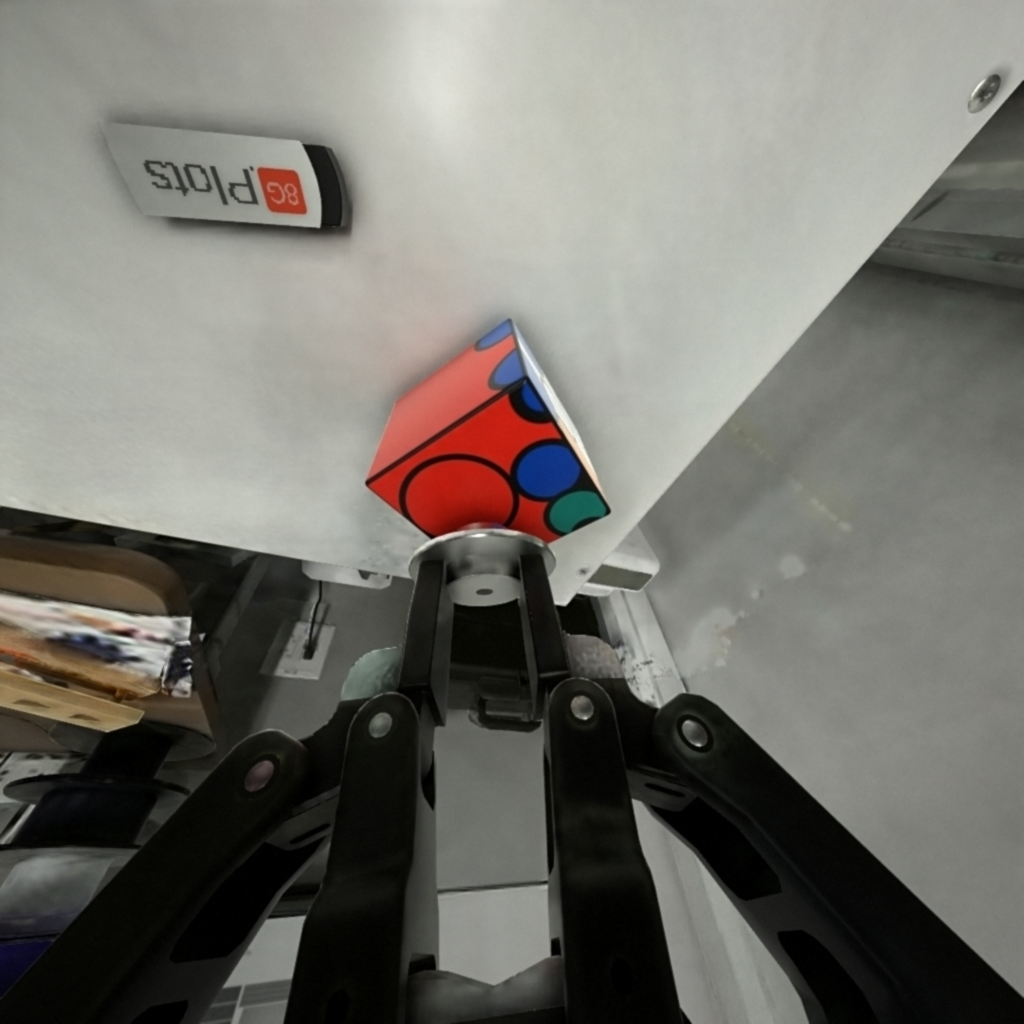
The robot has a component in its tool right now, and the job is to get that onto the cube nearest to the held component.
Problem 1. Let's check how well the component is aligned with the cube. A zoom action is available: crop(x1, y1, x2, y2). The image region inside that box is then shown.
crop(180, 250, 680, 750)
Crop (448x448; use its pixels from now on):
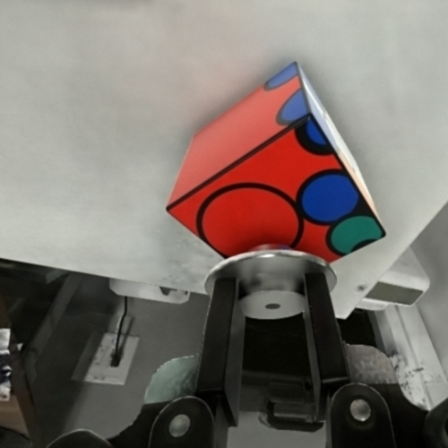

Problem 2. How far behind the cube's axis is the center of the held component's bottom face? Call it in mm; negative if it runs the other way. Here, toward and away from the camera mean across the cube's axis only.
11

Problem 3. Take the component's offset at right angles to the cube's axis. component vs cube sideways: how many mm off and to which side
5 mm, left

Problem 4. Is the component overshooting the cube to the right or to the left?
left

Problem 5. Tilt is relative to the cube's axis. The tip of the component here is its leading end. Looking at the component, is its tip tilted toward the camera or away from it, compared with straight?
toward

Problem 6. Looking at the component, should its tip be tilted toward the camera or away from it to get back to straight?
away

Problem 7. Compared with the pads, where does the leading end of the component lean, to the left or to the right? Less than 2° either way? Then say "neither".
neither

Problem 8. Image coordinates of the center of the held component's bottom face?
(271, 258)

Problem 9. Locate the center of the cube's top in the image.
(283, 225)

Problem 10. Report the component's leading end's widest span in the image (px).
55 px

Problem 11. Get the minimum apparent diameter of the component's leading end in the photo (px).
28 px

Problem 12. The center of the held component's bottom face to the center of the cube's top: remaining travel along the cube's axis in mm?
5 mm

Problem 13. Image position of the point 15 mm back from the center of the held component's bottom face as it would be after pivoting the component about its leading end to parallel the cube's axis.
(271, 291)

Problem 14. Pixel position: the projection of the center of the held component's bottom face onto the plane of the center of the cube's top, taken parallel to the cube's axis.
(270, 248)

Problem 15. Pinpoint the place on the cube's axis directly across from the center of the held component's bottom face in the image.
(284, 235)

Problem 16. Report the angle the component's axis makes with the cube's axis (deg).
14.0°
